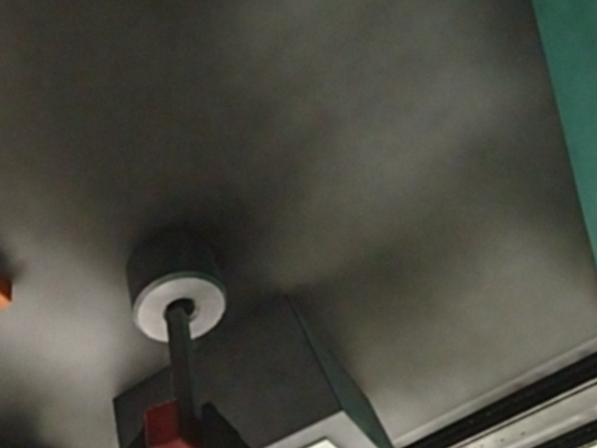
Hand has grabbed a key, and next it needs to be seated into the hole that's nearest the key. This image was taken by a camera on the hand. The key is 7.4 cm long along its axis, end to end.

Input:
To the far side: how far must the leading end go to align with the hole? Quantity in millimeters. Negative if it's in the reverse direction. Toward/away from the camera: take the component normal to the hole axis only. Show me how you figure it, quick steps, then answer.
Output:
Leading end at [176, 314], hole at [181, 312]
Gap along the axis ≈ 4.4 mm
Pushed straight in, it lands at [174, 307]
Its miss has a component of 6.4 px to the near side
Scale that way ≈ 1.54 px/mm
Offset = 6.4 / 1.54 = 4.2 mm
=> +4.2
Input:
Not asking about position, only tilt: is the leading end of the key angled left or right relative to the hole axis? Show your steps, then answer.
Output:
Leading end at [176, 314]
50 mm back along its center line: [188, 410]
If it were straight, that would be at [201, 407]
The difference has a component of 14.2 px left
At about 2.63 px/mm, that's 14.2 / 2.63 = 5.4 mm
Its rear end leans asin(5.4 / 50) = 6° that way, so its leading end points right
=> Right
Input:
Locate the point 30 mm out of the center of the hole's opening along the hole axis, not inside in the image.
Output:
[195, 362]
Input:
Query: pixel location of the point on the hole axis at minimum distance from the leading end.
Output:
[183, 319]
